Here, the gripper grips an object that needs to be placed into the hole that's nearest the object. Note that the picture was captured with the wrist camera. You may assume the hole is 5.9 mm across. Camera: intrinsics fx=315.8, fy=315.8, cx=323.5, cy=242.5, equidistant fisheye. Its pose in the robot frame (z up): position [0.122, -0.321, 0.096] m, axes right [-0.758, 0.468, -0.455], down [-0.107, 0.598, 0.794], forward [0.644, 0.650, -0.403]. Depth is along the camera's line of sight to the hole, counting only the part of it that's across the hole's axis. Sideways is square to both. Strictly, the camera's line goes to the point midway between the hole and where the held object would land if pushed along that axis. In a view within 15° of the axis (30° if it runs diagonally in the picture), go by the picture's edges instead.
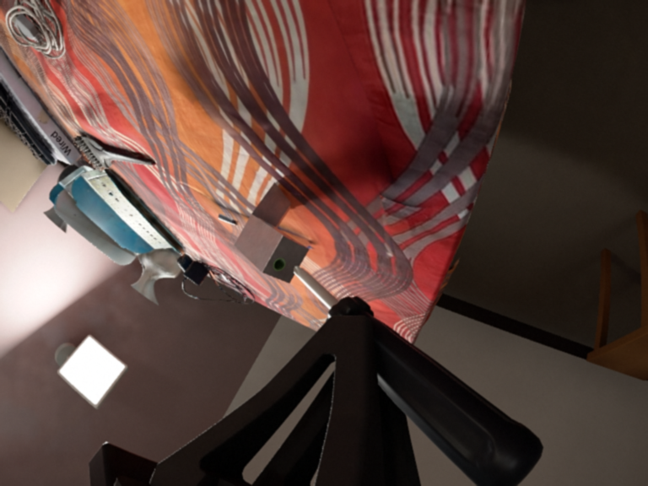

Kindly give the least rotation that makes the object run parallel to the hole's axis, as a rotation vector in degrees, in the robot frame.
[-2, -5, -7]
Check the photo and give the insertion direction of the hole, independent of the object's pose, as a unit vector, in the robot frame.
[0.95, 0.00, -0.30]
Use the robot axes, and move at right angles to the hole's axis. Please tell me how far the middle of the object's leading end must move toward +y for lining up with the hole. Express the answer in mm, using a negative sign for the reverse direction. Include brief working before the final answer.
Move toward the bottom of the picture ≈ 3.8 mm, along [0.30, 0.09, 0.95]
Move further from the camera ≈ 1.3 mm, along [-0.03, 1.00, -0.09]
y: 3.8 × 0.09 + 1.3 × 1.0 = 1.6 mm
Final answer: 1.6
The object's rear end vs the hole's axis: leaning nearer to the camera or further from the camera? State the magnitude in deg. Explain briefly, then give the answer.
If it were straight, the object would be seen about 41° from end-on
It's seen about 33° from end-on
Its rear end leans 41 - 33 = 8° nearer to the camera, so its leading end points further from the camera
Final answer: 8 deg nearer
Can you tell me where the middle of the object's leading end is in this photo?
(295, 267)
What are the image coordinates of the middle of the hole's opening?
(279, 264)
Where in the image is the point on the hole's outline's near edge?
(275, 261)
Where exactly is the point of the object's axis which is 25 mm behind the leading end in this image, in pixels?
(319, 290)
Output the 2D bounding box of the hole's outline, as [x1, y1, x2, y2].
[274, 259, 284, 269]
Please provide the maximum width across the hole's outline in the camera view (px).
11
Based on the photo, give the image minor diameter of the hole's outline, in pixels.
9
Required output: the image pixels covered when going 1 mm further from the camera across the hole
1.5
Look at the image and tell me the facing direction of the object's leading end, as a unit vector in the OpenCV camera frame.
[-0.47, -0.32, 0.82]
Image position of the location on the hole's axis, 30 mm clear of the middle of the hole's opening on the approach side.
(312, 291)
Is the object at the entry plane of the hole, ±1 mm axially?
No
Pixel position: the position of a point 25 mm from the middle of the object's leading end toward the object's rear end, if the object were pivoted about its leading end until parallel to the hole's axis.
(326, 291)
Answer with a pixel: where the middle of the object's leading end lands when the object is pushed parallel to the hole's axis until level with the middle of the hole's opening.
(282, 257)
